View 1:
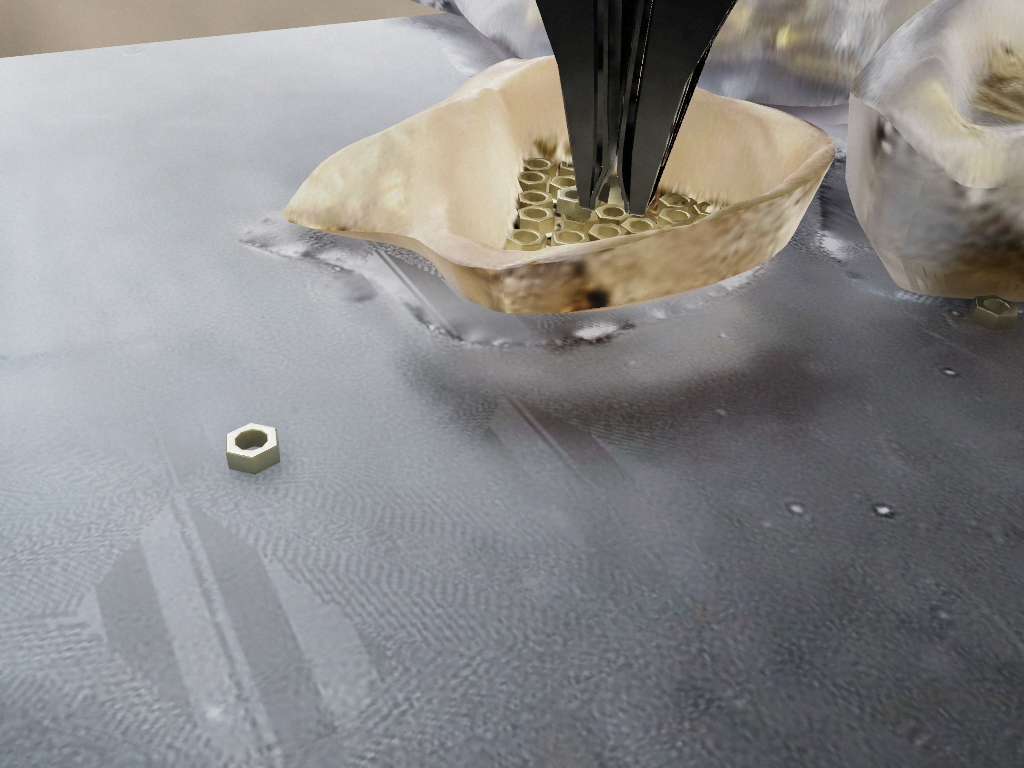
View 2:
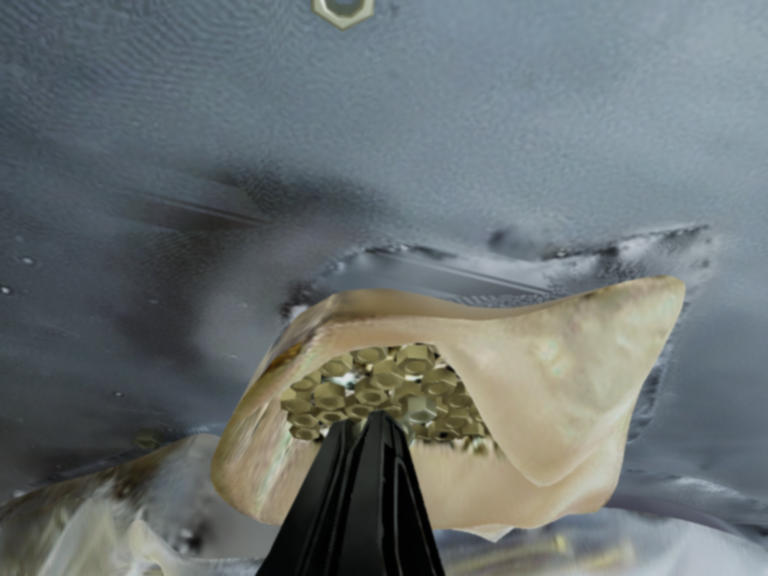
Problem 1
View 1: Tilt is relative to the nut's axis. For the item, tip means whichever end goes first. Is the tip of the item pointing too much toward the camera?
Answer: Yes

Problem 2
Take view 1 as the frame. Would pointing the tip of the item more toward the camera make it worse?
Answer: Yes

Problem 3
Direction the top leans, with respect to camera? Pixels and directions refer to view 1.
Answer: Away from the camera.

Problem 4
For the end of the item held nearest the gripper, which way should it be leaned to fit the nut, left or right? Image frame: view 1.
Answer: left

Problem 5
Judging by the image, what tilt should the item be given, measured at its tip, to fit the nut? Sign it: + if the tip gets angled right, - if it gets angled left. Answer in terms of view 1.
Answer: 3°

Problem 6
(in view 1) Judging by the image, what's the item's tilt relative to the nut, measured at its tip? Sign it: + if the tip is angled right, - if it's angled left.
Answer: -3°
